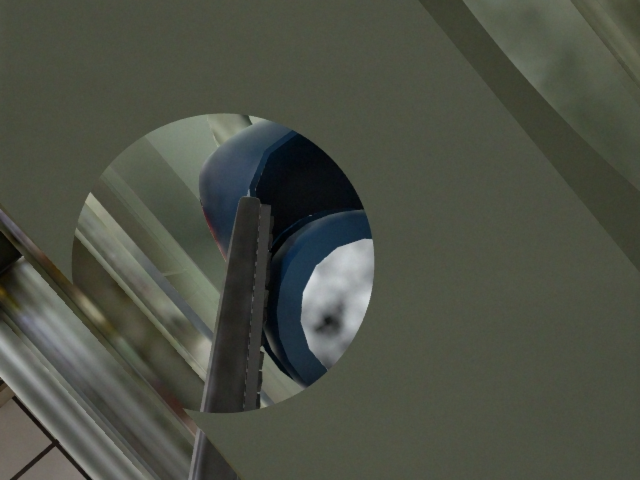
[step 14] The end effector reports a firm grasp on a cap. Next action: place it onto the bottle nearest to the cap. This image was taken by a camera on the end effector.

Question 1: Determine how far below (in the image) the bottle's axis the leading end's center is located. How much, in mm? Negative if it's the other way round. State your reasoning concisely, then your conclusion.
Leading end at (343, 300), bottle at (326, 198)
Gap along the axis ≈ 4.4 mm
Pushed straight on, it lands at (340, 299)
Its miss has a component of 100.9 px toward the bottom of the picture
Scale that way ≈ 4.25 px/mm
Offset = 100.9 / 4.25 = 23.7 mm
So: 23.7
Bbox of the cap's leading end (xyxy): [251, 208, 430, 392]
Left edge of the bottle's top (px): (249, 197)
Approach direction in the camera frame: [-0.14, 0.04, 0.99]
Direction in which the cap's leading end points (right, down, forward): [-0.19, 0.01, 0.98]
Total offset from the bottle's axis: 24.0 mm
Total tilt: 4°
